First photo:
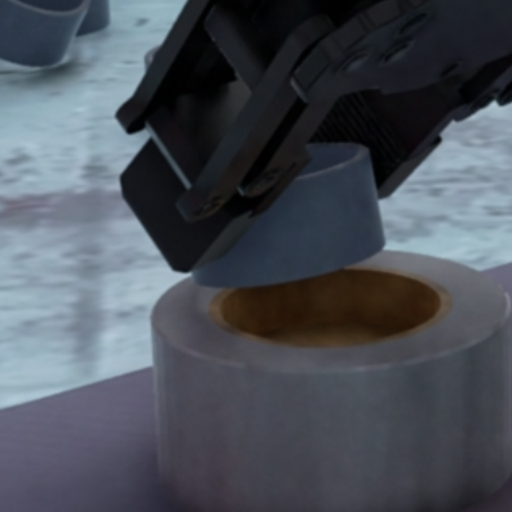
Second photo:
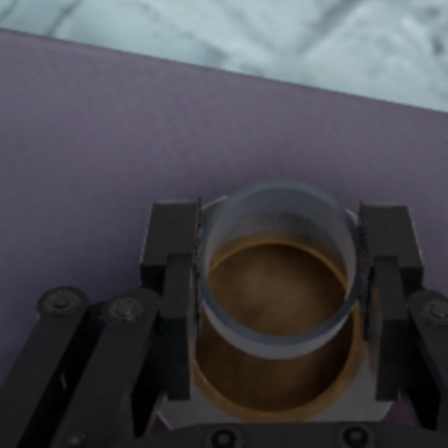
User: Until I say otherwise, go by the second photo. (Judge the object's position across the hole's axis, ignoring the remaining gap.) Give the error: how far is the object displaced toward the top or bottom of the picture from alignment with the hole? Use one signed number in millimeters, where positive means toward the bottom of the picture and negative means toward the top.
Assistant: -8.7 mm

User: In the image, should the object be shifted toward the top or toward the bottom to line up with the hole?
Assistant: Toward the bottom

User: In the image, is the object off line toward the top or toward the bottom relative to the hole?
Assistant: Toward the top

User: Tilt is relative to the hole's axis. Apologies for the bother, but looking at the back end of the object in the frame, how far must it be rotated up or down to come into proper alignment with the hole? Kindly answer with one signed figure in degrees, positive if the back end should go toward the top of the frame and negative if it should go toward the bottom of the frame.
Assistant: -11°
